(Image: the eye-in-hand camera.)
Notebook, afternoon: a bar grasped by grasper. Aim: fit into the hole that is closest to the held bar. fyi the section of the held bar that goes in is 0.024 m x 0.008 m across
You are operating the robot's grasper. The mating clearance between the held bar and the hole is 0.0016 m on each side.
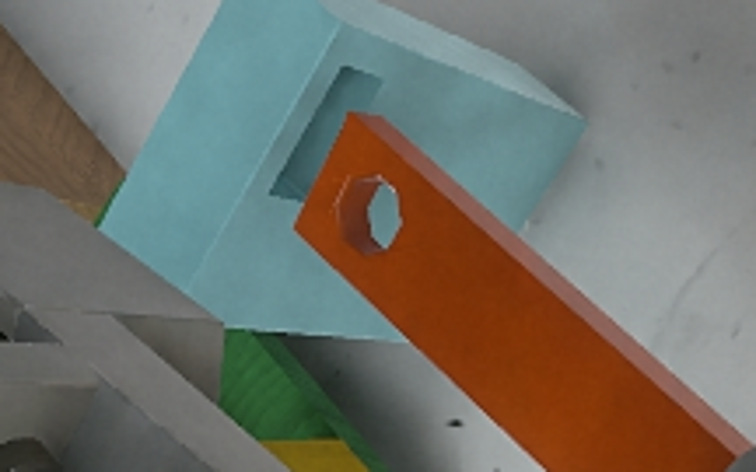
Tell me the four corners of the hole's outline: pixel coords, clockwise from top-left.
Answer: (342, 64), (385, 79), (311, 204), (267, 194)
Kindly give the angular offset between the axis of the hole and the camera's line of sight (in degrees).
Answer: 52°
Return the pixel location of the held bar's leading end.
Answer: (336, 172)
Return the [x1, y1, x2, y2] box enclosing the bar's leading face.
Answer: [290, 109, 382, 230]
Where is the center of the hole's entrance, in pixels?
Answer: (326, 136)
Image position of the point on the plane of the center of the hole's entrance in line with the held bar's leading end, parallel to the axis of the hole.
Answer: (297, 136)
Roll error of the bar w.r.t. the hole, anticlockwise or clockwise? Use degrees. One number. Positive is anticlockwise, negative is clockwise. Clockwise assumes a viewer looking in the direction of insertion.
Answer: 6
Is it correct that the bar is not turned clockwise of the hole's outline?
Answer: Yes
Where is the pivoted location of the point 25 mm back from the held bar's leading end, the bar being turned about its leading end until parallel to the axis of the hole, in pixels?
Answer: (430, 257)
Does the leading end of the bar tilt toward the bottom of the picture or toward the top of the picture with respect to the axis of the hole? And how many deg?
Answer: 0°
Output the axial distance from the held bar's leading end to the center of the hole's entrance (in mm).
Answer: 10.8 mm
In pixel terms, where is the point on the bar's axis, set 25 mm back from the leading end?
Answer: (429, 257)
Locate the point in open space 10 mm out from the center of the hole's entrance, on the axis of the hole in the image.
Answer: (362, 168)
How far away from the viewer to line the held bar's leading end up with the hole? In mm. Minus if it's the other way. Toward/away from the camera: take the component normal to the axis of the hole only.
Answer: 5.5
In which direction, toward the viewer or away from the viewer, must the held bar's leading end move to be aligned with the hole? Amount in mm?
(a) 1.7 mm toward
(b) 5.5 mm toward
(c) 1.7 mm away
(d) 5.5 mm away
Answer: d
